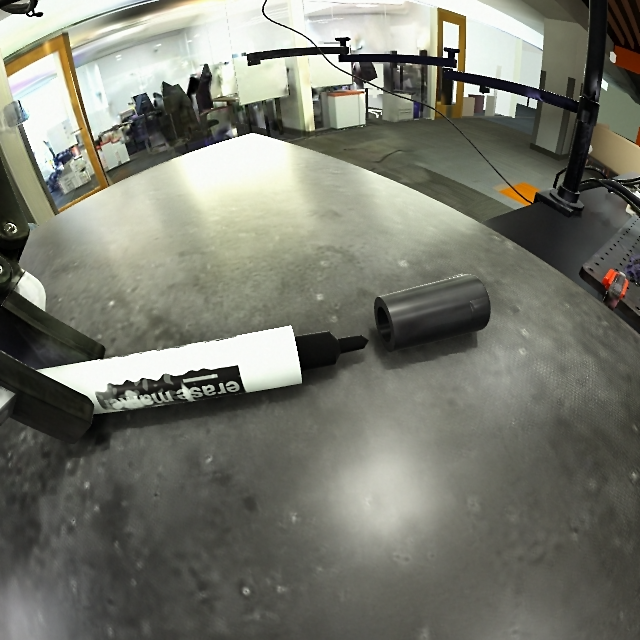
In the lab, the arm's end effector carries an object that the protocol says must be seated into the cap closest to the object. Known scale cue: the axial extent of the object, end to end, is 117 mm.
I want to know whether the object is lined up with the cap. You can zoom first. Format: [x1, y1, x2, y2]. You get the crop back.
[280, 240, 440, 400]
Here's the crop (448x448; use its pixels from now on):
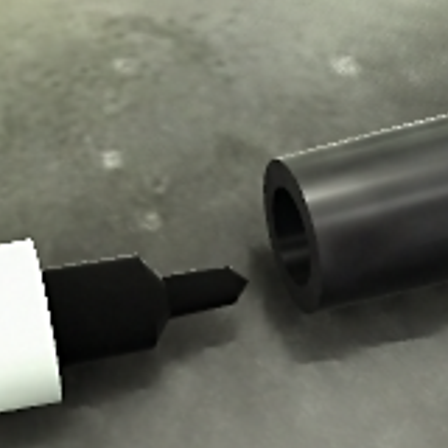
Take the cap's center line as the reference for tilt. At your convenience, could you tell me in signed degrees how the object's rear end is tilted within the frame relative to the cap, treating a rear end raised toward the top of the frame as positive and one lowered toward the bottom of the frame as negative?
+3°
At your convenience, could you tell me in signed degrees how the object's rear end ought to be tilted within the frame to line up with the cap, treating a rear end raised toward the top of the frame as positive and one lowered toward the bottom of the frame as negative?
-3°
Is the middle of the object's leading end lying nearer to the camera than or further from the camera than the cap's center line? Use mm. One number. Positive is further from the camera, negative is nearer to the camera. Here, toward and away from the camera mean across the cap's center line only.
1.3
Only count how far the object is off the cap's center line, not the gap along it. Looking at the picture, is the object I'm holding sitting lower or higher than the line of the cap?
lower
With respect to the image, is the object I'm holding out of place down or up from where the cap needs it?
down
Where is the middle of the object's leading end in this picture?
[249, 281]
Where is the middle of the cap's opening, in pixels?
[290, 237]
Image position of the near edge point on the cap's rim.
[306, 232]
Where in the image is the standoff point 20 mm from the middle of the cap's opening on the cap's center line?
[98, 282]
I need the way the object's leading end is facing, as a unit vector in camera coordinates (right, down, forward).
[0.97, -0.17, 0.15]
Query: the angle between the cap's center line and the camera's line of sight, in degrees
73°
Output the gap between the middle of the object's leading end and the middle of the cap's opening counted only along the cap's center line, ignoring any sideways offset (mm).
5.0 mm
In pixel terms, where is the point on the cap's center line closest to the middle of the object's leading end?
[244, 248]
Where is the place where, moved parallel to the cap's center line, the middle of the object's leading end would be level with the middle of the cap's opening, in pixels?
[294, 269]
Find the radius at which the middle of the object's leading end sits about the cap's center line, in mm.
3.6 mm
